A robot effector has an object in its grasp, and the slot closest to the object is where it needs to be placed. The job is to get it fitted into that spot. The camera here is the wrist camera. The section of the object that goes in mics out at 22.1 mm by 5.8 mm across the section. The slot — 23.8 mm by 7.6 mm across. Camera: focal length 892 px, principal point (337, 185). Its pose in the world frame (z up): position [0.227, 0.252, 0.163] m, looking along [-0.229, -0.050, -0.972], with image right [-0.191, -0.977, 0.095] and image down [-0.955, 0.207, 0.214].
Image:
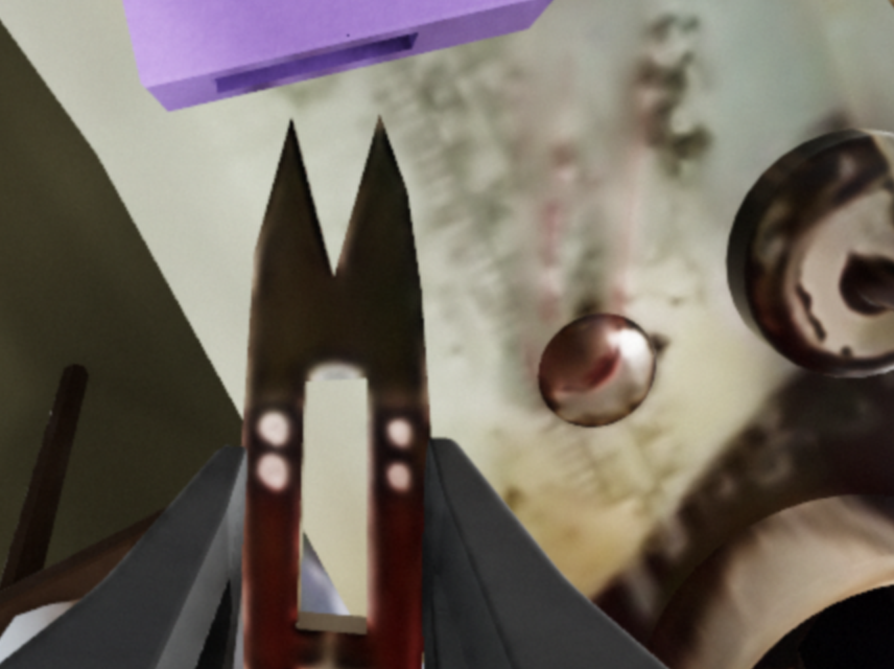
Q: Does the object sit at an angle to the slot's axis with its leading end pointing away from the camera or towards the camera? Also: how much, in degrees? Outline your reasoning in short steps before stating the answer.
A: If it were straight, the object would be seen about 81° from end-on
It's seen about 79° from end-on
Its rear end leans 81 - 79 = 2° towards the camera, so its leading end points away from the camera
So: away, 2 degrees

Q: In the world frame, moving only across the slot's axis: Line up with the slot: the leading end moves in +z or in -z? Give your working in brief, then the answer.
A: Move right ≈ -1.0 mm, along [0.04, -1.00, 0.05]
Move away from the camera ≈ -12.1 mm, along [-0.32, -0.06, -0.95]
z: -1.0 × 0.05 + -12.1 × -0.95 = 11.4 mm
So: +z

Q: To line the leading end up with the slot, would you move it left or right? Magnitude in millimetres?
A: left, 1.0 mm

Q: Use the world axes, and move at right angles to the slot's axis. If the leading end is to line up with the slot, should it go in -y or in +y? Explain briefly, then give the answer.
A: Move right ≈ -1.0 mm, along [0.04, -1.00, 0.05]
Move away from the camera ≈ -12.1 mm, along [-0.32, -0.06, -0.95]
y: -1.0 × -1.0 + -12.1 × -0.06 = 1.7 mm
So: +y

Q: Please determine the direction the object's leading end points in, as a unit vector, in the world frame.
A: [0.92, -0.22, -0.33]

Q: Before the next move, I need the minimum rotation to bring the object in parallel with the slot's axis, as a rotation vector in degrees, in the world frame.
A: [4, -1, 13]

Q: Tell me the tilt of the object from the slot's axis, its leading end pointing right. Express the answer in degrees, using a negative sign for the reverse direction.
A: +14

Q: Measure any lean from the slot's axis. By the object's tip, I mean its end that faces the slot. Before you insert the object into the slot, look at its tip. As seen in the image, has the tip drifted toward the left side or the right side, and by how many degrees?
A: The right side, 14 degrees

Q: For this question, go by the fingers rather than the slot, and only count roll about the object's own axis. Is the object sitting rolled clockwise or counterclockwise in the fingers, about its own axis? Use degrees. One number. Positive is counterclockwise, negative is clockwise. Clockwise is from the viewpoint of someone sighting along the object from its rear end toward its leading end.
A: +2

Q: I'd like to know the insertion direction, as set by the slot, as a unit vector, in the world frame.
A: [0.95, 0.02, -0.32]

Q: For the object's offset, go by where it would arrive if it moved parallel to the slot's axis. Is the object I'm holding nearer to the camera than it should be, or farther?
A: It's farther than it should be.

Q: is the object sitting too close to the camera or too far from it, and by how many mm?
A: too far from the camera, 12.1 mm

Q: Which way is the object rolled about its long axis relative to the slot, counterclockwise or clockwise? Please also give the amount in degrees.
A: counterclockwise, 3 degrees
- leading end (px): (337, 117)
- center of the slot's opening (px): (315, 63)
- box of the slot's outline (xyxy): [210, 31, 418, 93]
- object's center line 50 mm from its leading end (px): (333, 520)
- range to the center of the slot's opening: 10.4 cm
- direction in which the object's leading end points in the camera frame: [0.01, -0.99, 0.12]
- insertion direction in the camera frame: [-0.23, -0.97, 0.09]
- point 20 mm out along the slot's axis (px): (355, 231)
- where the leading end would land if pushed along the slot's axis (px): (328, 82)
